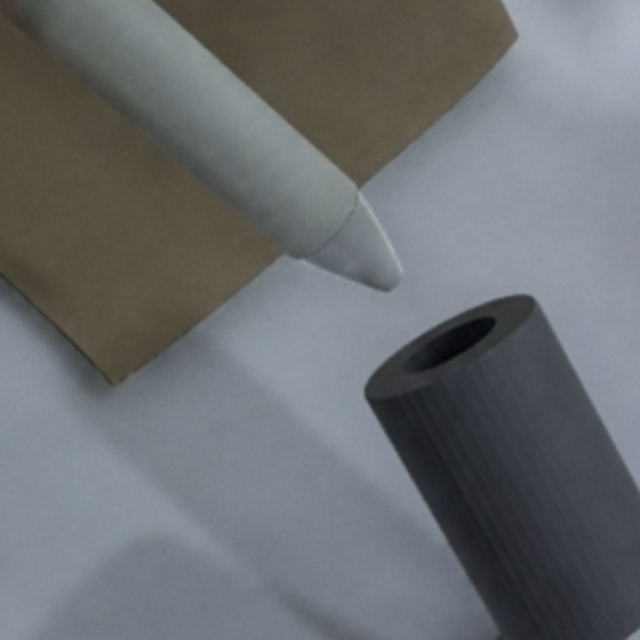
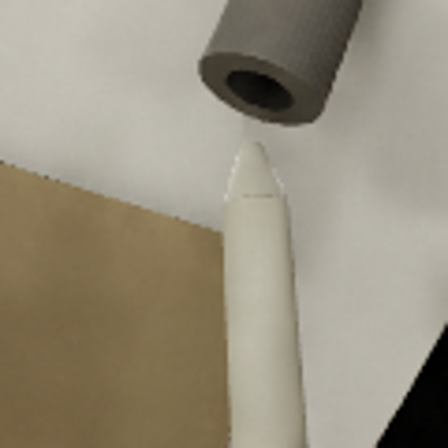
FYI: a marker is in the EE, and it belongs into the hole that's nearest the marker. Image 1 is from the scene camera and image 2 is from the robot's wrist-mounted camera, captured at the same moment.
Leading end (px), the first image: (393, 281)
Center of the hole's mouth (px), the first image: (449, 344)
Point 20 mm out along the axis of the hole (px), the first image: (363, 190)
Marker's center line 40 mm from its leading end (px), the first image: (116, 40)
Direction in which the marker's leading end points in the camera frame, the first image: [0.66, 0.60, 0.46]
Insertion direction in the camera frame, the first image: [0.47, 0.86, 0.21]
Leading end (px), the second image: (251, 145)
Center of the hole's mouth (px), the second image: (259, 91)
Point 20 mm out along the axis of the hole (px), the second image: (215, 194)
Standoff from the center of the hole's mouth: 9.7 mm
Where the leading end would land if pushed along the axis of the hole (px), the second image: (272, 96)
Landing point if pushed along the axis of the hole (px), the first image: (434, 355)
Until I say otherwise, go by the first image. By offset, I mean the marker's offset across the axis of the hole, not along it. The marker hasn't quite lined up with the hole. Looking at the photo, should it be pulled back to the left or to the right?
It should be pulled back to the right.
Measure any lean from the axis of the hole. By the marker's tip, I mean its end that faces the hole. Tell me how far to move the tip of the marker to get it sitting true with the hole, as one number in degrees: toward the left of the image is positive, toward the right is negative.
18°
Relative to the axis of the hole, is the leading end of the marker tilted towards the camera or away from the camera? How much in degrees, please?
Away, 16°
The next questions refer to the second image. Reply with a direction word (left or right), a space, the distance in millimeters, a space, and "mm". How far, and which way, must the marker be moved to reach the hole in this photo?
left 2.3 mm
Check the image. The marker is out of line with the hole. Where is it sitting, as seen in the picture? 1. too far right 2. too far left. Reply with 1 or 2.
1
